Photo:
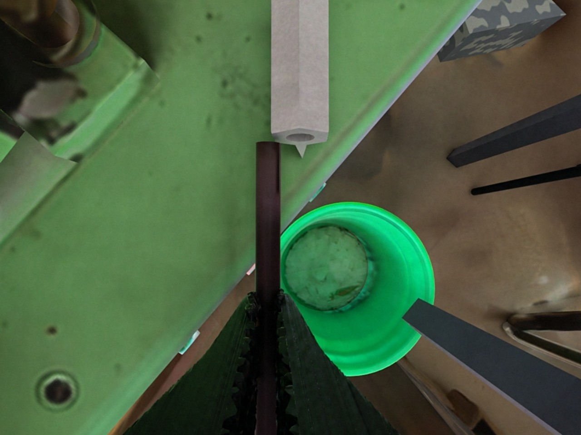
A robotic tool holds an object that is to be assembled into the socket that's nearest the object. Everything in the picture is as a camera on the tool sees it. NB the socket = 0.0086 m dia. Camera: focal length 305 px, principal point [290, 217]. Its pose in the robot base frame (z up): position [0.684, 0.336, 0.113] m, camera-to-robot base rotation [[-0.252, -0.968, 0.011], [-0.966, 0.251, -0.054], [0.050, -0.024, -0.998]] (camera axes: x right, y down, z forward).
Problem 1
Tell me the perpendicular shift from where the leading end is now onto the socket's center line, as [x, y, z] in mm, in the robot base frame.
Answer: [-2.4, -9.2, -0.1]

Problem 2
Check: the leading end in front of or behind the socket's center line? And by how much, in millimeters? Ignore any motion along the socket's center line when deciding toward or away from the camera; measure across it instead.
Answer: In front, 0.4 mm

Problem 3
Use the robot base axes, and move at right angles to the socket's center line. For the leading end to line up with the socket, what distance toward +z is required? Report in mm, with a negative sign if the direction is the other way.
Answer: -0.1

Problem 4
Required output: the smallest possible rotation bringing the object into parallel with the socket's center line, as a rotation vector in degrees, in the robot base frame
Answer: [1, 4, 0]

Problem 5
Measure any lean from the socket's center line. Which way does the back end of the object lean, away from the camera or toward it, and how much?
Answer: Away from the camera, 4.5 degrees.

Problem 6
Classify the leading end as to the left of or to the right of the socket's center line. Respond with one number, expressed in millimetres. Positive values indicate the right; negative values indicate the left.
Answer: -9.5

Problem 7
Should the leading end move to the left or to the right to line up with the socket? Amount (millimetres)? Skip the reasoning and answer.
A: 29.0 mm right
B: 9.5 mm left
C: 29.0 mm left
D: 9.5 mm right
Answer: D

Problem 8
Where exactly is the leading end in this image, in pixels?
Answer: [268, 143]

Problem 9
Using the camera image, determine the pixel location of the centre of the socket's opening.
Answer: [300, 137]

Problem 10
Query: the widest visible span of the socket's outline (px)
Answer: 29 px

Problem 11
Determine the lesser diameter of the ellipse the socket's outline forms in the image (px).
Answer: 8 px

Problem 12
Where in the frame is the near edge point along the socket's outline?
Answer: [301, 133]

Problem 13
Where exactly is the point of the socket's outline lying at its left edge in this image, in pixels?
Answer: [285, 137]

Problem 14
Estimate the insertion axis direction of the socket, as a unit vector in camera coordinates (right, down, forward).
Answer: [0.00, -1.00, 0.02]

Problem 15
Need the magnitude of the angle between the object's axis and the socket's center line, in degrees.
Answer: 4.6°
